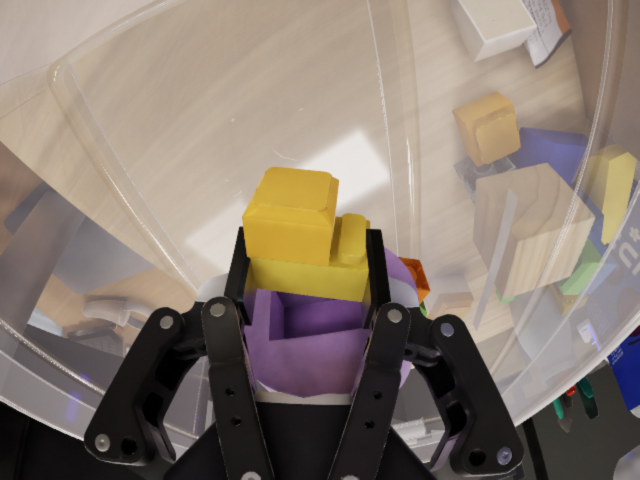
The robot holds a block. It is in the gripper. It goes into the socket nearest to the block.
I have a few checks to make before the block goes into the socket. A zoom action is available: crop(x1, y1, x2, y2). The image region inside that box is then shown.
crop(200, 170, 420, 390)
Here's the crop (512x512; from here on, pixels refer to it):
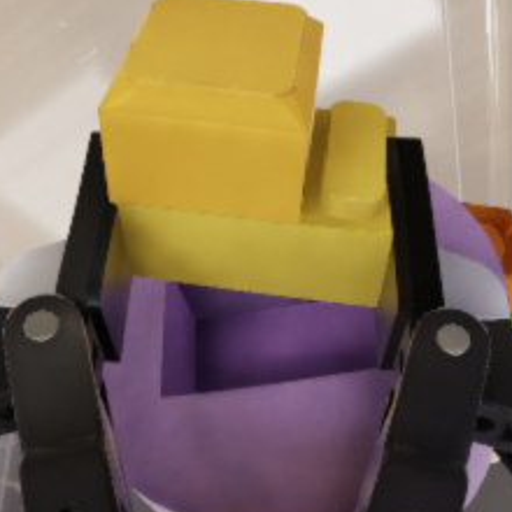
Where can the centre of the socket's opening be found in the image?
[279, 310]
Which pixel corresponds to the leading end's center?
[259, 229]
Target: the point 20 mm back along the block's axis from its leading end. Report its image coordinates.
[263, 152]
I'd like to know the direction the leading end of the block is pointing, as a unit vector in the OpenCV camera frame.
[-0.06, 0.75, 0.66]
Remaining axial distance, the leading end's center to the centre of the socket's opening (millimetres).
18.5 mm
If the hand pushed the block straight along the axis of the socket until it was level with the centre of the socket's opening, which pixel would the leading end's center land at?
[278, 283]
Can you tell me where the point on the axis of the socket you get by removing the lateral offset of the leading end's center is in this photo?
[259, 257]
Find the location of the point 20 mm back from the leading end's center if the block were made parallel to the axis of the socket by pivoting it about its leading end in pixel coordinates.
[235, 158]
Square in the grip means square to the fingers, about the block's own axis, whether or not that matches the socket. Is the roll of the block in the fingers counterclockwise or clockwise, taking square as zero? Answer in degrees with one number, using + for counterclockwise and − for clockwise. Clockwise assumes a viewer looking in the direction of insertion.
-6
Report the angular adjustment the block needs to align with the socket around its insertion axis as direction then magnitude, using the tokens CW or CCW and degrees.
CCW 10
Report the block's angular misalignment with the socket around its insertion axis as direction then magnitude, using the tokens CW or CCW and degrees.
CW 10
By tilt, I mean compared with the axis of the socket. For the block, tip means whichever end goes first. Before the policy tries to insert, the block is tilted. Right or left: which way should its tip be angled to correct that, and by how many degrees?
Right, 15 degrees
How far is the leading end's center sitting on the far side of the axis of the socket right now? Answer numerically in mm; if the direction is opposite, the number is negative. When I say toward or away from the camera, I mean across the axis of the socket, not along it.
6.6
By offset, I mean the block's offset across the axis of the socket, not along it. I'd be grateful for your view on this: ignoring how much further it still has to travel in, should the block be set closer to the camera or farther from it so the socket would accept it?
closer
